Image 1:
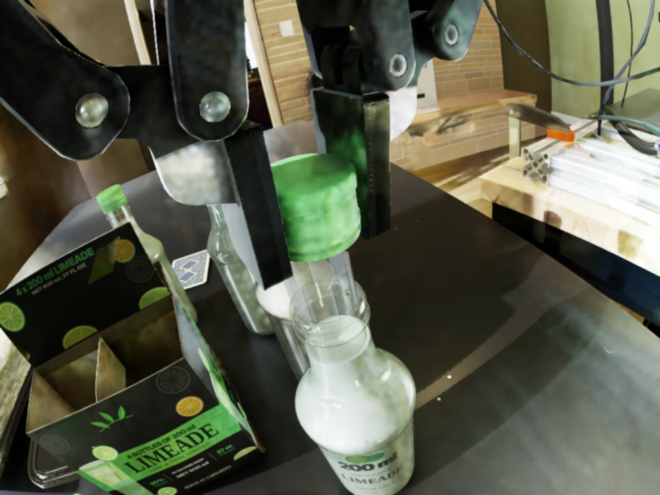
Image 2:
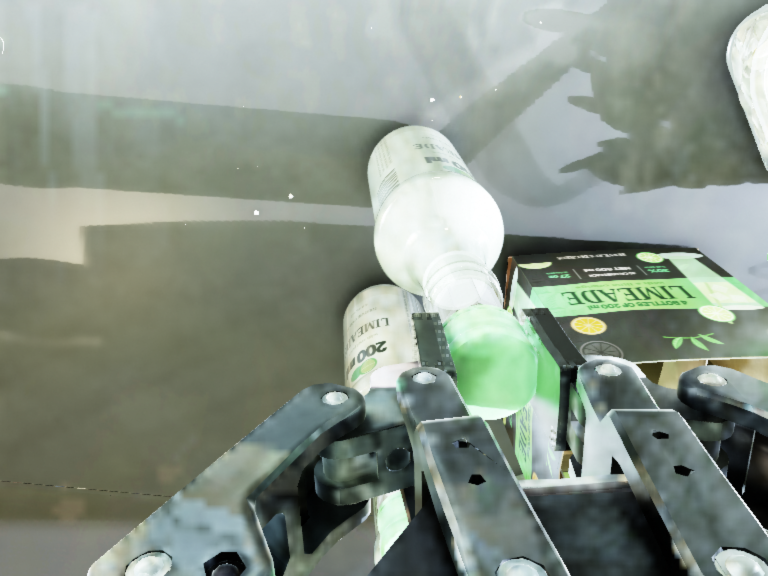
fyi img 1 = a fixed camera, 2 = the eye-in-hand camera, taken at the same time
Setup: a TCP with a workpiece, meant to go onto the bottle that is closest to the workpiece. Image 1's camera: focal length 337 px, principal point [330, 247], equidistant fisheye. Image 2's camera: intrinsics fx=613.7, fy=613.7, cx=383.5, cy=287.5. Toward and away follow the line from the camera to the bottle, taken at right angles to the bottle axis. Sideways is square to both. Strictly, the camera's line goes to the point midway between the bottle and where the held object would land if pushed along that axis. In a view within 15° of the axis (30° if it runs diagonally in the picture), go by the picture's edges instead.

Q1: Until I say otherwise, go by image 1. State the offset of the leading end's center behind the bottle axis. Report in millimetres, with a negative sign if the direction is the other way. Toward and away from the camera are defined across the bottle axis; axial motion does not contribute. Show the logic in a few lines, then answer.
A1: Image 1: leading end at [312, 232], bottle at [316, 265]
Image 2: leading end at [479, 345], bottle at [474, 329]
Let g be the gap along the axis, d the offset away from image 1's camera, and s the offset to the right in image 1
s ≈ 1.5 mm
In image 1 it looks 8.6 mm out along the axis: 0.83 g + 0.56 d - 0.01 s = 8.6
In image 2 it looks -0.4 mm across the axis (right is positive): -0.67 d - 0.75 s = -0.4
Solving: g = 11.1 mm, d = -1.1 mm
Final answer: -1.1
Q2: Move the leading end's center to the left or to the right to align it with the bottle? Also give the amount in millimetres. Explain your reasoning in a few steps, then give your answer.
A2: Leading end at [312, 232], bottle at [316, 265]
Gap along the axis ≈ 11.1 mm
Pushed straight on, it lands at [322, 266]
Its miss has a component of 5.3 px to the right
Scale that way ≈ 3.58 px/mm
Offset = 5.3 / 3.58 = 1.5 mm
Final answer: 1.5 mm left
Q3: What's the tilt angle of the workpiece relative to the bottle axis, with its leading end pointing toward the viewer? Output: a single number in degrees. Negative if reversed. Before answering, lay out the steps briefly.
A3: Leading end at [312, 232]
10 mm back along its center line: [306, 198]
If it were straight, that would be at [303, 198]
The difference has a component of 1.1 px toward the viewer
At about 1.56 px/mm, that's 1.1 / 1.56 = 0.7 mm
Its tail end leans asin(0.7 / 10) = 4° that way, so its leading end points away from the viewer
Final answer: -4
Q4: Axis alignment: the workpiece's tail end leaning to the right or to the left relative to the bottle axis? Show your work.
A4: Leading end at [312, 232]
10 mm back along its center line: [306, 198]
If it were straight, that would be at [303, 198]
The difference has a component of 2.7 px to the right
At about 4.07 px/mm, that's 2.7 / 4.07 = 0.7 mm
Its tail end leans asin(0.7 / 10) = 4° that way, so its leading end points to the left
Final answer: Right
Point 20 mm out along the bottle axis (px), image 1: [298, 202]
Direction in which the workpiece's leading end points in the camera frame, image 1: [0.13, 0.80, 0.58]
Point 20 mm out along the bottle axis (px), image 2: [489, 369]
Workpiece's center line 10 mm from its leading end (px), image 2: [486, 364]
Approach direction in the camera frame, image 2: [-0.07, -0.46, 0.88]
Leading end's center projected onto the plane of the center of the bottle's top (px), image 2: [471, 324]
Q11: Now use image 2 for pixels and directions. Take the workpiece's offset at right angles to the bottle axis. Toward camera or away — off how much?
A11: 1.8 mm toward the camera.
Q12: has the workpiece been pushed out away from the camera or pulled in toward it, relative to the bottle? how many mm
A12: pulled in toward the camera, 1.8 mm
